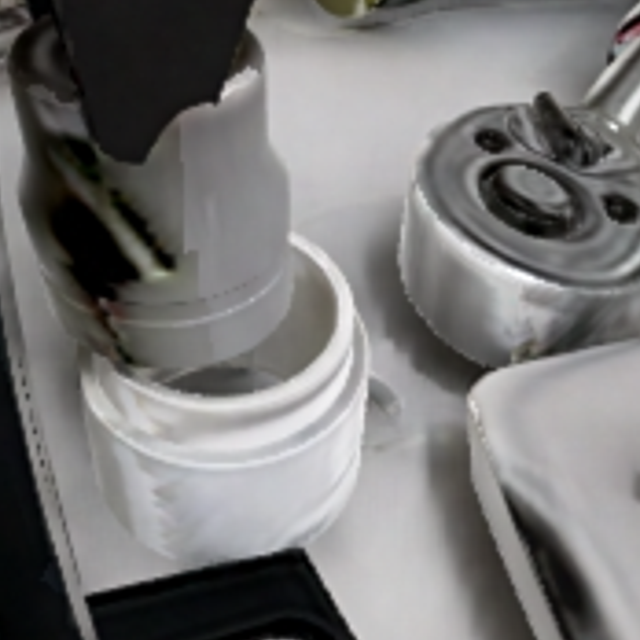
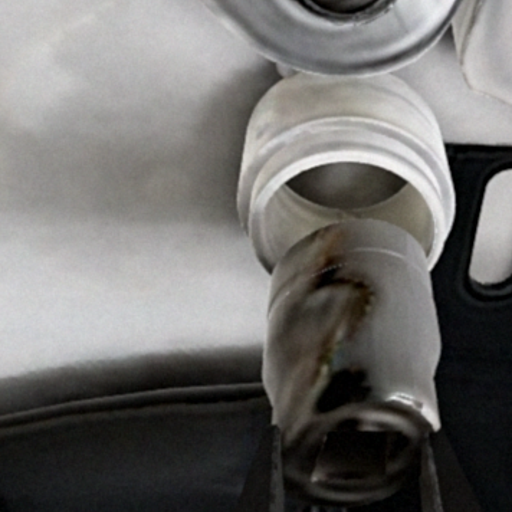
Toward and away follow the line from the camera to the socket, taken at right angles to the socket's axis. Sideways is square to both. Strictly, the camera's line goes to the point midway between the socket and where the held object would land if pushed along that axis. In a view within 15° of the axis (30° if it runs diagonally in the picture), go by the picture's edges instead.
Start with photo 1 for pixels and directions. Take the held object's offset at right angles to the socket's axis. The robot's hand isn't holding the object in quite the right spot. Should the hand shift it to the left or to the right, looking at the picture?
It should shift it to the right.
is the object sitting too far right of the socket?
no
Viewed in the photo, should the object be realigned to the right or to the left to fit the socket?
Right
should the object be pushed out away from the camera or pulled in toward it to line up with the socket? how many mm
pushed out away from the camera, 2 mm
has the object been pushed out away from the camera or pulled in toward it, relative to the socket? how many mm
pulled in toward the camera, 2 mm
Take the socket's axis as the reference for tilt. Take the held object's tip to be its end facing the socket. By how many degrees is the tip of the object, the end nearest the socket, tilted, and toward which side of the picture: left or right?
4° to the right
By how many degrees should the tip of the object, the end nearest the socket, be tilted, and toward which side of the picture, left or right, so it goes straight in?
4° to the left
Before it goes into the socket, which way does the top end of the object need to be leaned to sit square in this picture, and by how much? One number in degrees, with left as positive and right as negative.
-4°
